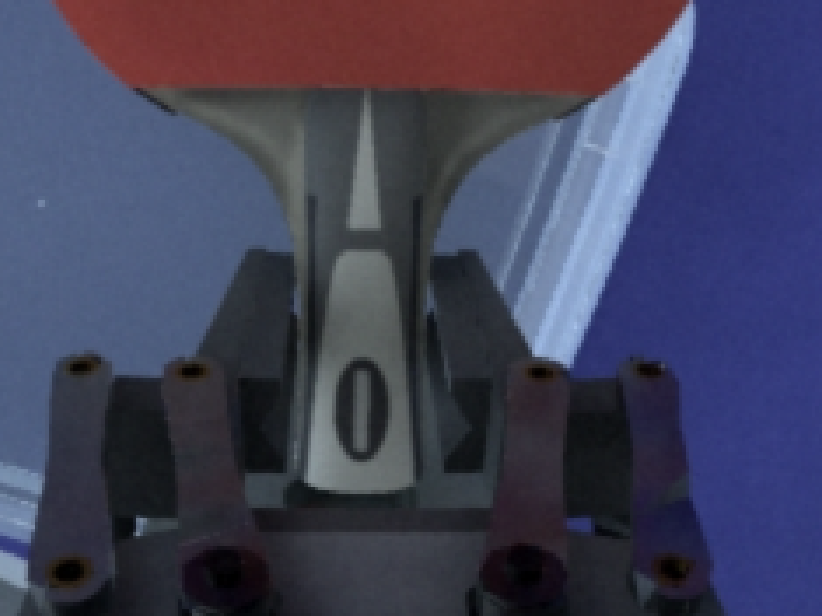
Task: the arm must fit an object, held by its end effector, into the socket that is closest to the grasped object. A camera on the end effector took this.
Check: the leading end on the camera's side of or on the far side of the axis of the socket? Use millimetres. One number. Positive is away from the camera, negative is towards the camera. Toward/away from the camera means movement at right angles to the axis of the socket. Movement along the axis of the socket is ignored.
1.5
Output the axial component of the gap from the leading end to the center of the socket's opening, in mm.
9.5 mm
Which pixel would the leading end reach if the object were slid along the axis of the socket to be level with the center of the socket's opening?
(360, 493)
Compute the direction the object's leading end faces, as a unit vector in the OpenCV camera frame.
[-0.04, 0.92, 0.40]
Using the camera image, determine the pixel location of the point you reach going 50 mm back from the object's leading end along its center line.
(362, 296)
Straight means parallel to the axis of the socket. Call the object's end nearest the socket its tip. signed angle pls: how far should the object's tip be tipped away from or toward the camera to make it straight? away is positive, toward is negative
-4°
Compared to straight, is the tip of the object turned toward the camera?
No
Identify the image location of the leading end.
(360, 464)
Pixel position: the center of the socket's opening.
(350, 496)
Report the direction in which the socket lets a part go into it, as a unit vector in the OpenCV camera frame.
[-0.03, 0.94, 0.34]
